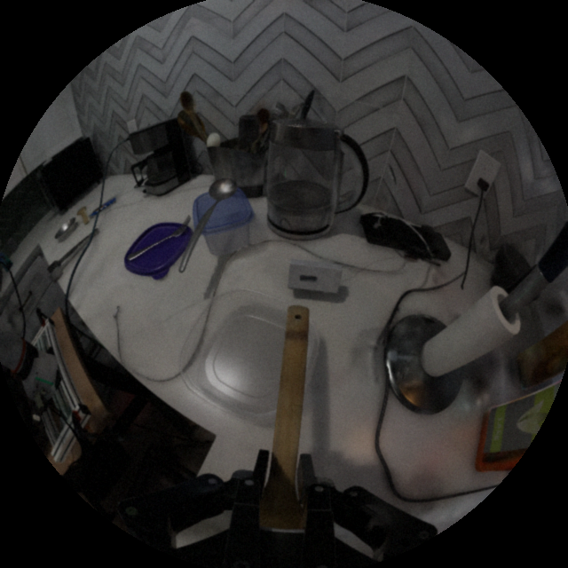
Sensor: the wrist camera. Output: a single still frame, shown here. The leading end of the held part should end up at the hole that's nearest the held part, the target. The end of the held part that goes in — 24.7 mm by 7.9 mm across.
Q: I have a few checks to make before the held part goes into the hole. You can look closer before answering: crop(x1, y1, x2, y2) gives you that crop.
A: crop(230, 260, 370, 400)
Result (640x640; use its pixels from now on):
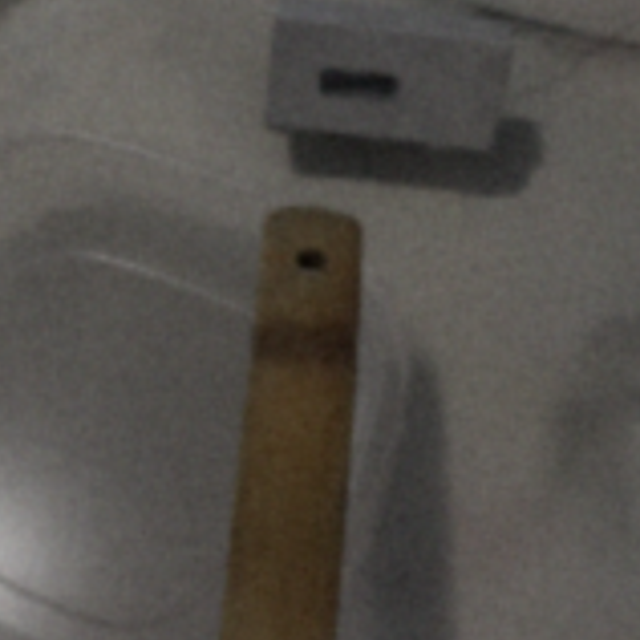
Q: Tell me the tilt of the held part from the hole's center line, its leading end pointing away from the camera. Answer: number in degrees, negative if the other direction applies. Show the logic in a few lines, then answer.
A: If it were straight, the held part would be seen about 34° from end-on
It's seen about 46° from end-on
Its rear end leans 46 - 34 = 12° further from the camera, so its leading end points nearer to the camera
So: -12
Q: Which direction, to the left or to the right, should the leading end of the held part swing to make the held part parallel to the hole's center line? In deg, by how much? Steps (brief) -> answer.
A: Leading end at [313, 214]
50 mm back along its center line: [300, 376]
If it were straight, that would be at [303, 344]
The difference has a component of 2.0 px to the left
At about 4.61 px/mm, that's 2.0 / 4.61 = 0.4 mm
Its rear end leans asin(0.4 / 50) = 0° that way
So: 0 deg
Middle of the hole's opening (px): [359, 86]
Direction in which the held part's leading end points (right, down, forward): [0.11, -0.64, 0.76]
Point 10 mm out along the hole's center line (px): [359, 99]
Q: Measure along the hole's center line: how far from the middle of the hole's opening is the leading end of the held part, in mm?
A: Unclear at this size: about 57 to 90 mm. A closer look would help.
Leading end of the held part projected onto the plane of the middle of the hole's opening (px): [324, 77]
